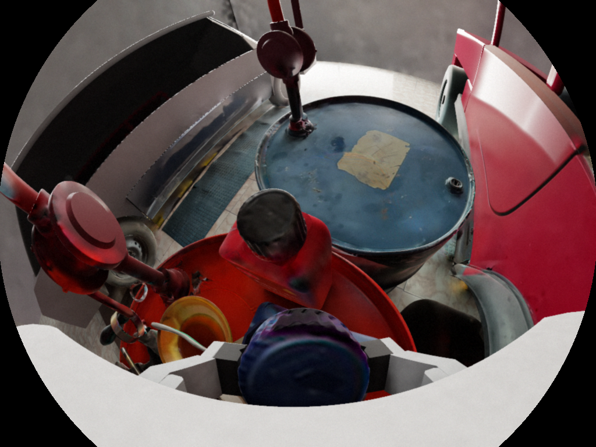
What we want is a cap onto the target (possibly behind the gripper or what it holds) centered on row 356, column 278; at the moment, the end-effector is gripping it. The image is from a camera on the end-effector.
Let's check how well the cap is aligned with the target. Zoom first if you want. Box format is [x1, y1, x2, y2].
[210, 227, 430, 447]
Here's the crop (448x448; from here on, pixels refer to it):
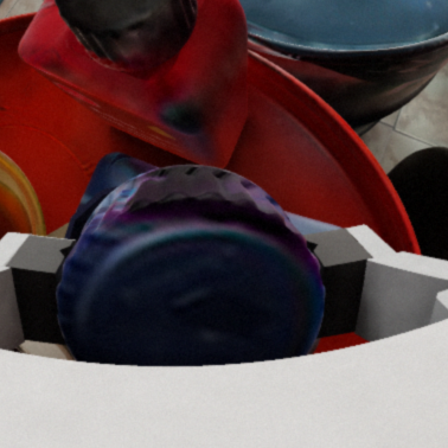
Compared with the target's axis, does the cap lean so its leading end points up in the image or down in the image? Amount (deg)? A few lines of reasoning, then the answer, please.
Leading end at [188, 268]
20 mm back along its center line: [191, 306]
If it were straight, that would be at [173, 281]
The difference has a component of 25.1 px down in the image
At about 5.18 px/mm, that's 25.1 / 5.18 = 4.8 mm
Its back end leans asin(4.8 / 20) = 14° that way, so its leading end points up in the image
=> Up, 14°
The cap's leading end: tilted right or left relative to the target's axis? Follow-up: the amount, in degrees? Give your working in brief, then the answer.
Leading end at [188, 268]
20 mm back along its center line: [191, 306]
If it were straight, that would be at [173, 281]
The difference has a component of 16.9 px right
At about 5.7 px/mm, that's 16.9 / 5.7 = 3.0 mm
Its back end leans asin(3.0 / 20) = 9° that way, so its leading end points left
=> Left, 9°
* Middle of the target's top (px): [140, 263]
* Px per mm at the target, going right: 4.0
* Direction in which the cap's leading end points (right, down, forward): [0.00, 0.28, 0.96]
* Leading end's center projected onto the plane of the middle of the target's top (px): [192, 263]
